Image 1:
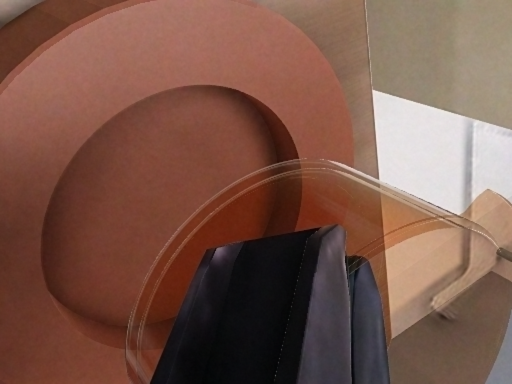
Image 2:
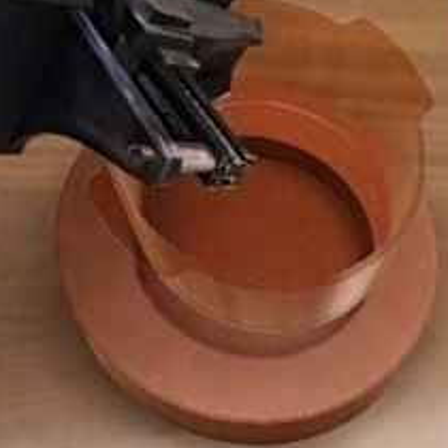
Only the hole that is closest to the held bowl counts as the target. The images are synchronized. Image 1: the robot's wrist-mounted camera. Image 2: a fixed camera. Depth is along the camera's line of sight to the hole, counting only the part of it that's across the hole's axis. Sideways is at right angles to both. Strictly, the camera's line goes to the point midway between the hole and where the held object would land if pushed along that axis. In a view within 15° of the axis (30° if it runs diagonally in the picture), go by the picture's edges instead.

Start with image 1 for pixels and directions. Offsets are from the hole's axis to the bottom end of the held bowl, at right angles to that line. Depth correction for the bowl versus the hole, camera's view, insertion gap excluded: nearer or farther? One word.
nearer
